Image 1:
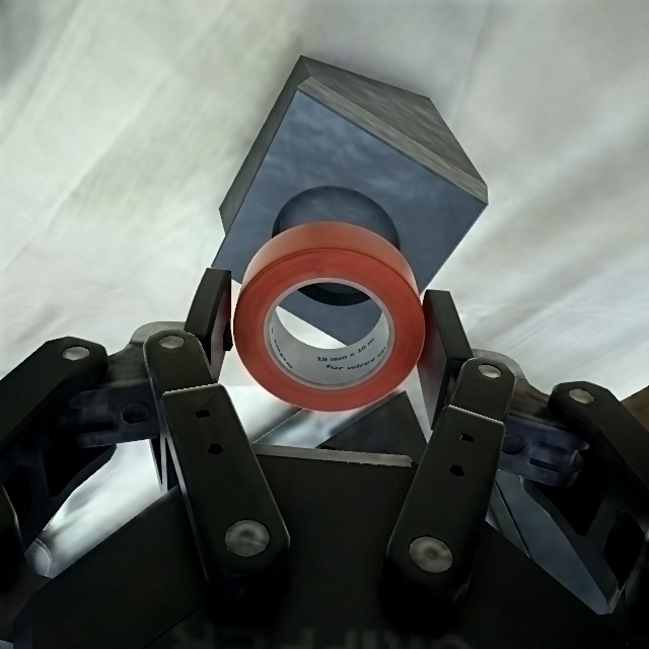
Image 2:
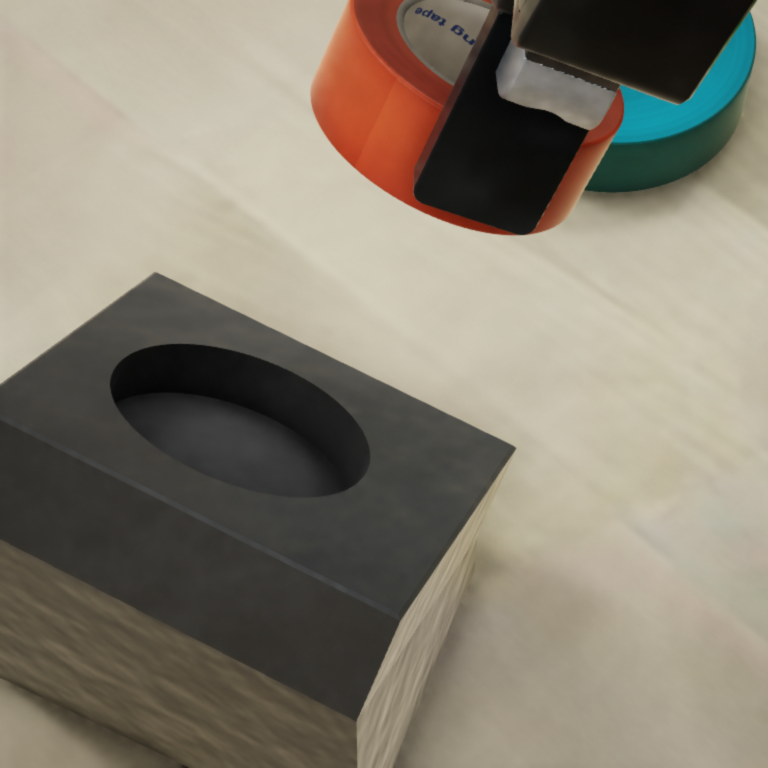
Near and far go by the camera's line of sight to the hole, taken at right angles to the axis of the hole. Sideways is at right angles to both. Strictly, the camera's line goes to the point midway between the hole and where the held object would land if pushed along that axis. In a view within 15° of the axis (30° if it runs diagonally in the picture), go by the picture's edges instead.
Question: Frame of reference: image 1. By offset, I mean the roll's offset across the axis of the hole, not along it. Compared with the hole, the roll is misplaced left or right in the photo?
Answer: Right
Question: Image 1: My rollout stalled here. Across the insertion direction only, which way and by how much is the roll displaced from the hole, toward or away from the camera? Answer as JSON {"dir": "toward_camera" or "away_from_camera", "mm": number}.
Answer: {"dir": "toward_camera", "mm": 17}
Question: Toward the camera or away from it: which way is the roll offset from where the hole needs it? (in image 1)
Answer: Toward
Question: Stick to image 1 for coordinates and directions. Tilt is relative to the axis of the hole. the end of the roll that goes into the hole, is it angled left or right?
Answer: left
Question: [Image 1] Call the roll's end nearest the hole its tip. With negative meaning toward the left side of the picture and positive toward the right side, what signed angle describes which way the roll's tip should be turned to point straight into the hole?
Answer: +10°
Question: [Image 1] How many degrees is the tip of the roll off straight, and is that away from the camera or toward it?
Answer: 5°, away from the camera
